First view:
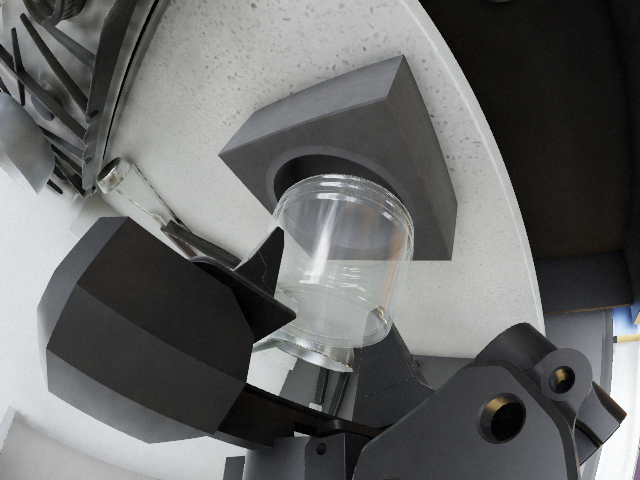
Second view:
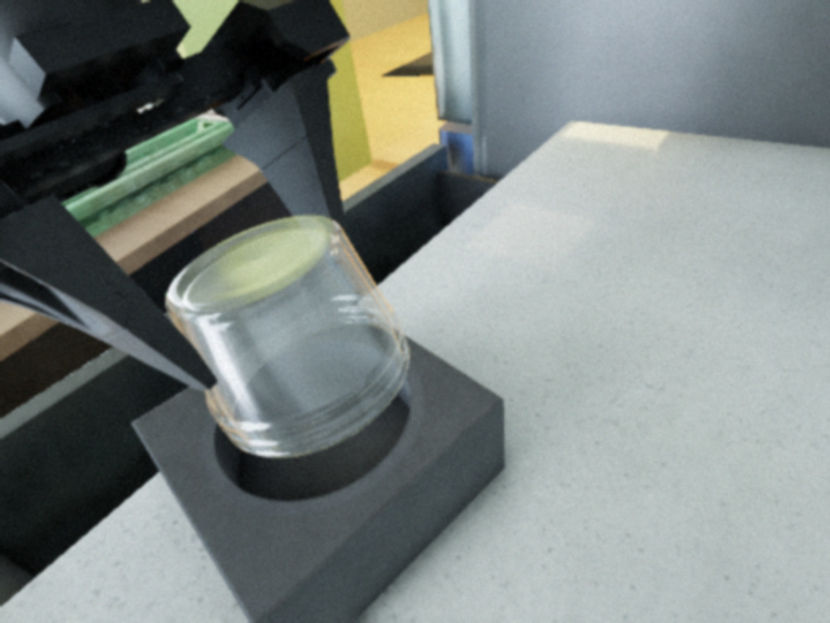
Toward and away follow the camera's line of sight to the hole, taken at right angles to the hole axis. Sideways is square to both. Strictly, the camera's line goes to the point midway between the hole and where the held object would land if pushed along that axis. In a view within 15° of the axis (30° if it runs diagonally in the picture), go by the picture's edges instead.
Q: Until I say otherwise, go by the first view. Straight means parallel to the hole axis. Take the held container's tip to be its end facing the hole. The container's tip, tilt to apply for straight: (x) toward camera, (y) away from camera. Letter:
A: x
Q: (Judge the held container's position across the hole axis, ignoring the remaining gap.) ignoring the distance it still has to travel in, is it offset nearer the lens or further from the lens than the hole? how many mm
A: further from the lens, 3.6 mm
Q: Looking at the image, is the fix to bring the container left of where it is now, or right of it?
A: The fix is to bring it left.
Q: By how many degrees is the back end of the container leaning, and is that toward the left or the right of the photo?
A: 5°, toward the right.
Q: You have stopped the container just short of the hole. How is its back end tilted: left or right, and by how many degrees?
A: Right, 5°
